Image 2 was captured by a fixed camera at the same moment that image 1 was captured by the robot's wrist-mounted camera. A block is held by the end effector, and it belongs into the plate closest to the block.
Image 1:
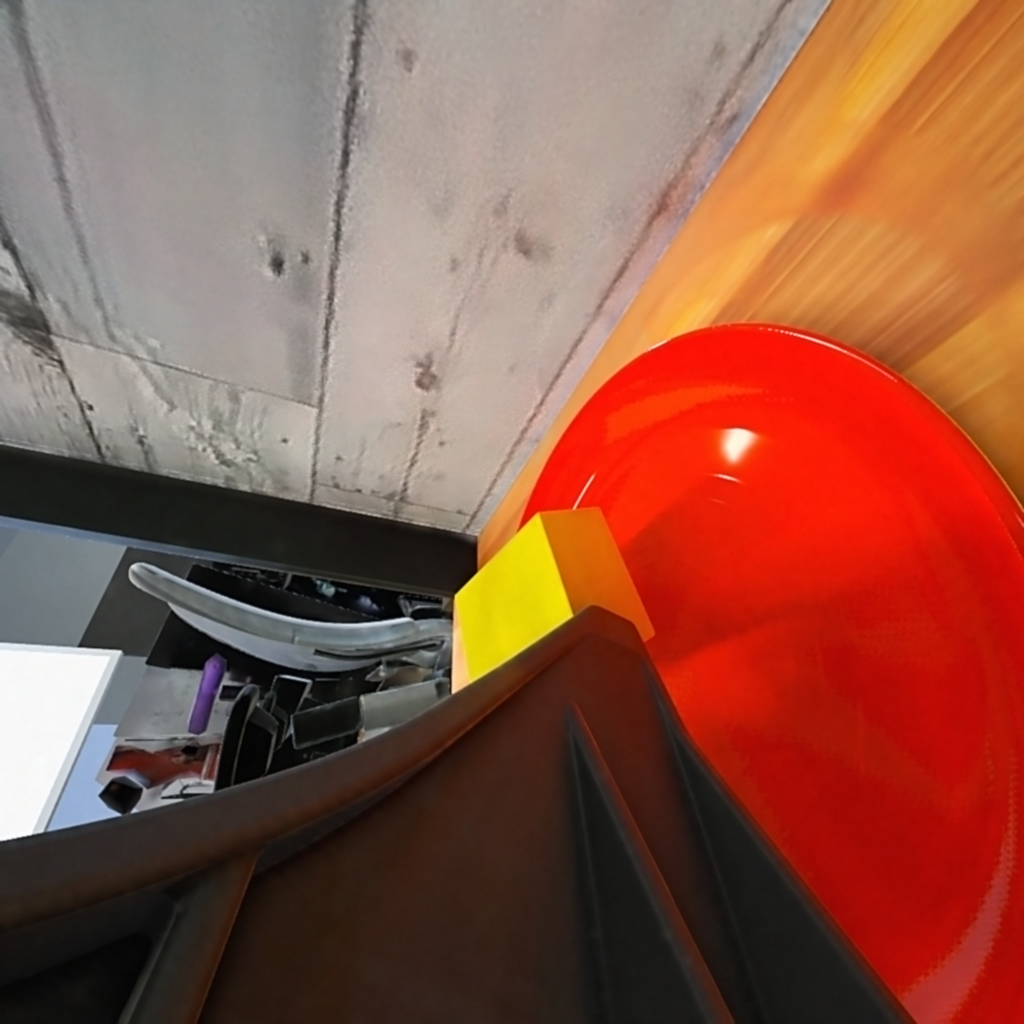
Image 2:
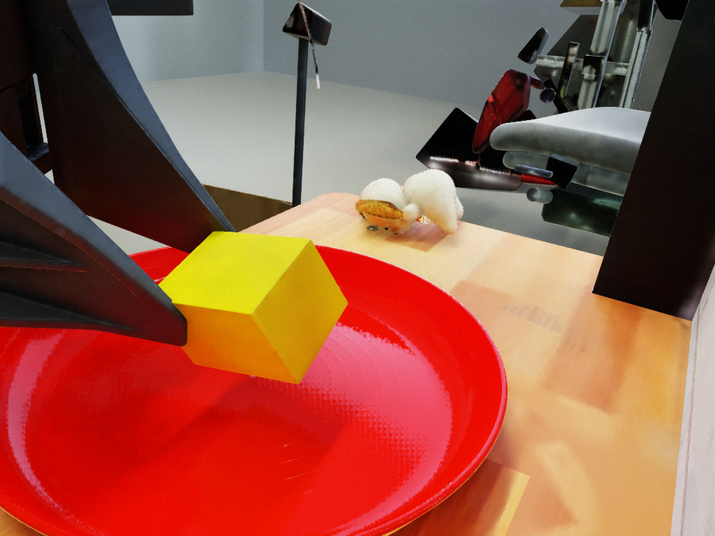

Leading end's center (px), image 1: (575, 603)
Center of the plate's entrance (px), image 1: (605, 658)
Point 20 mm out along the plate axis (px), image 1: (541, 653)
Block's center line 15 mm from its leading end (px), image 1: (534, 597)
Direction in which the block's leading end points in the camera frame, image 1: [0.79, 0.21, 0.57]
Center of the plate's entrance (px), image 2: (251, 340)
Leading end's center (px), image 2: (273, 332)
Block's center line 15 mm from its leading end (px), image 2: (263, 298)
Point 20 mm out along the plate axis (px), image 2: (251, 291)
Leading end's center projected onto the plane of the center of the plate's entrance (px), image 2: (273, 358)
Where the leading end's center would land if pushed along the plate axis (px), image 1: (607, 607)

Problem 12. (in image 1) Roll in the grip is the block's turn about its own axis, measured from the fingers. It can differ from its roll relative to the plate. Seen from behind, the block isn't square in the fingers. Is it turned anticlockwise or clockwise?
clockwise

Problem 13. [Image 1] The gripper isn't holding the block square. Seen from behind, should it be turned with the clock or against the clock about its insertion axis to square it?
It should be turned against the clock.

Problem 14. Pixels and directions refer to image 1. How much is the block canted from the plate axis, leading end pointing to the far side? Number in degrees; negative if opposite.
15

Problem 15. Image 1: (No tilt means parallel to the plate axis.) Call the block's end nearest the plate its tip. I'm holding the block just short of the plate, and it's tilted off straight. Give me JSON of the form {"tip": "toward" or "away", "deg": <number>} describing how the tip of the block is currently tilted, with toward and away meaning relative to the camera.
{"tip": "away", "deg": 15}

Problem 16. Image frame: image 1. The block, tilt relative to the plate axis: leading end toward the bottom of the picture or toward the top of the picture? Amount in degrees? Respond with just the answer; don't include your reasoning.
1° up

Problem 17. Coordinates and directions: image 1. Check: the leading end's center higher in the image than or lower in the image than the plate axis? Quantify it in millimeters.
14 mm higher

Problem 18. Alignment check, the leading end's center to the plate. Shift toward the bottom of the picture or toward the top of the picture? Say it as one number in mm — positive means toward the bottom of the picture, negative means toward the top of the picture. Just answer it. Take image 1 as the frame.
14

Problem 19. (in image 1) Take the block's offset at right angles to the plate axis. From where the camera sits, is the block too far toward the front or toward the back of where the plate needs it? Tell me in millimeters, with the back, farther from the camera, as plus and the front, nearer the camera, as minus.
+1 mm

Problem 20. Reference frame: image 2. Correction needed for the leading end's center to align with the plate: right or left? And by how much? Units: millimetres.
8 mm left

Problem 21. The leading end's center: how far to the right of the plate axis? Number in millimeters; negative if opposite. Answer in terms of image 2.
8

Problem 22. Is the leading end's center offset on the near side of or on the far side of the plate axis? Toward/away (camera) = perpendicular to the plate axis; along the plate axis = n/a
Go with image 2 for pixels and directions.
Near side

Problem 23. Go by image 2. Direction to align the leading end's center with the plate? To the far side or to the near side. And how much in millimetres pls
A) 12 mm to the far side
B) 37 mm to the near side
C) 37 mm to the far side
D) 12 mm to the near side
A
